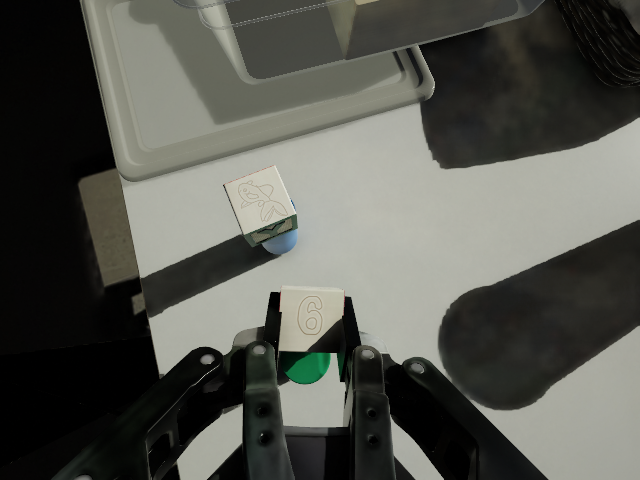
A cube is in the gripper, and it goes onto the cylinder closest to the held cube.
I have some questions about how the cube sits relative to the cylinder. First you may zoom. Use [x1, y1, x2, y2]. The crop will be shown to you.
[190, 210, 420, 440]
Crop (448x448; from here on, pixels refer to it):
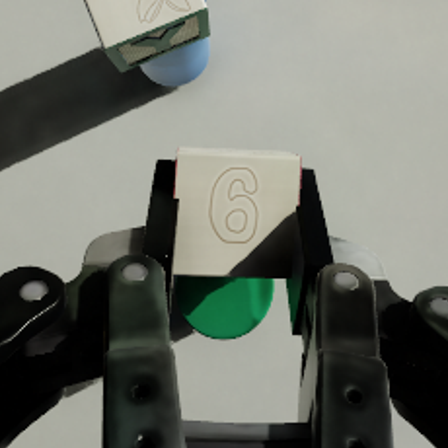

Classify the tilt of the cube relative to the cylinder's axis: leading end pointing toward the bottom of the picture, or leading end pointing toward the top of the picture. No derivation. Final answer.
Up

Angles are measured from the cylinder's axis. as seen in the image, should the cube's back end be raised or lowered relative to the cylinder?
it should be raised.

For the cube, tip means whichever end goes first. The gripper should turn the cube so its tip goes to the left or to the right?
So the tip goes to the right.

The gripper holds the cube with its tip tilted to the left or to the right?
The tip is tilted to the left.

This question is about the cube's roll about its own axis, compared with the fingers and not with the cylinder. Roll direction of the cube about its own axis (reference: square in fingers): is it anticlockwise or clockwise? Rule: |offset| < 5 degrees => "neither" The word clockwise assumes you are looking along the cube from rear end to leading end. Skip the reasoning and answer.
neither

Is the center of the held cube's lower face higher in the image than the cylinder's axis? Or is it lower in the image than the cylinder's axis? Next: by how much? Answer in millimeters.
Higher, 24 mm

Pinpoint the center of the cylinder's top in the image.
(224, 285)

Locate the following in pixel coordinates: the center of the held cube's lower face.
(228, 200)

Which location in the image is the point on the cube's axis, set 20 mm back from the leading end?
(233, 210)

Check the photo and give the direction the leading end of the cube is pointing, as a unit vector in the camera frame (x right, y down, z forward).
[-0.10, 0.09, 0.99]

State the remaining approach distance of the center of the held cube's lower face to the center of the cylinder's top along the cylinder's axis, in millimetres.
Can't tell exactly when looking along the axis: probably 1 to 22 mm. A side view would help.

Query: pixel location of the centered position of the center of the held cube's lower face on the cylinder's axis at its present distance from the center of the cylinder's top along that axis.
(224, 288)

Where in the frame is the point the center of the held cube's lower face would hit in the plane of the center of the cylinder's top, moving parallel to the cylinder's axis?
(228, 201)
